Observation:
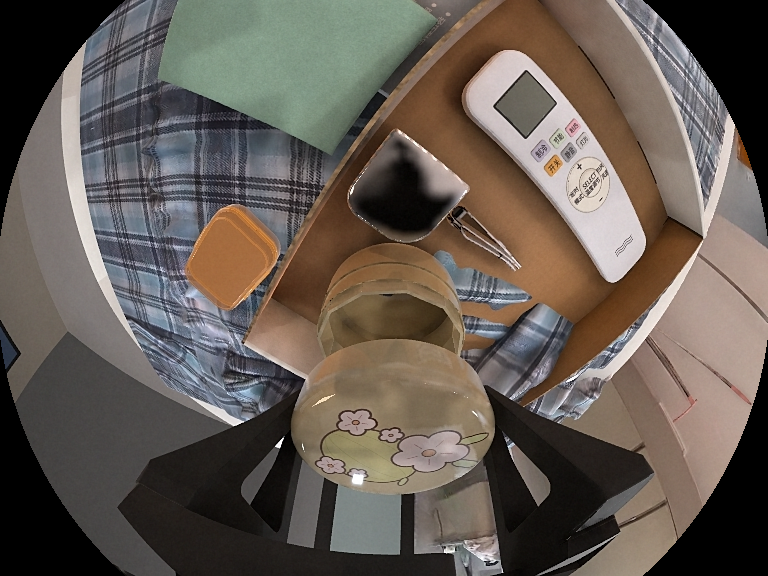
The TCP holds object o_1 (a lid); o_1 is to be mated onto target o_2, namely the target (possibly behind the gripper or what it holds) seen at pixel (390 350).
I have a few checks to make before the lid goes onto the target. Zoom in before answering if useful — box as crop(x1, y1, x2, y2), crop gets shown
crop(210, 230, 510, 530)
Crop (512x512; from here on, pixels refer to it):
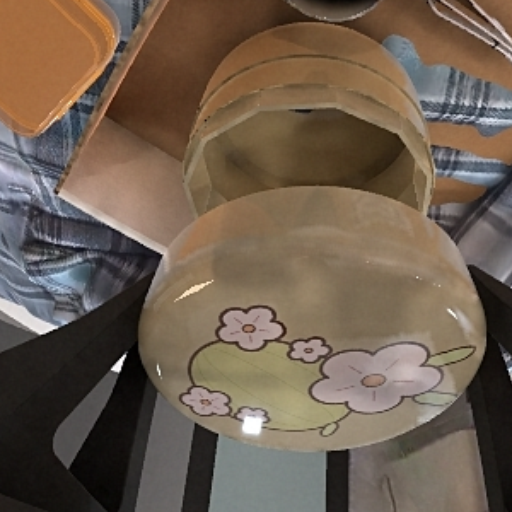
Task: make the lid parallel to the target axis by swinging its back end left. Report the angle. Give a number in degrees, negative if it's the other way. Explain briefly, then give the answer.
Leading end at x=312, y=319
20 mm back along its center line: x=312, y=388
If it were straight, that would be at x=309, y=398
The difference has a component of 2.1 px right
At about 4.87 px/mm, that's 2.1 / 4.87 = 0.4 mm
Its back end leans asin(0.4 / 20) = 1° that way, so its leading end points left
=> 1
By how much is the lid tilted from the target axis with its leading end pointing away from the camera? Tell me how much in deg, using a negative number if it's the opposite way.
14
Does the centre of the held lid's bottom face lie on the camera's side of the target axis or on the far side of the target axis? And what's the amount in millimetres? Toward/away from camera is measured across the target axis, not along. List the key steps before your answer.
Leading end at x=312, y=319, target at x=307, y=206
Gap along the axis ≈ 32.2 mm
Pushed straight on, it lands at x=314, y=218
Its miss has a component of 12.6 px away from the camera
Scale that way ≈ 2.39 px/mm
Offset = 12.6 / 2.39 = 5.3 mm
=> far side, 5.3 mm
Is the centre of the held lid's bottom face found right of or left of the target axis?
right
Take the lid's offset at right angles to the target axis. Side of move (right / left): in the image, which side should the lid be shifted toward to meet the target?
Left
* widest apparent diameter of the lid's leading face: 315 px
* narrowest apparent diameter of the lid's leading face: 214 px
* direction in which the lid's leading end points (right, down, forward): [0.02, -0.35, 0.94]
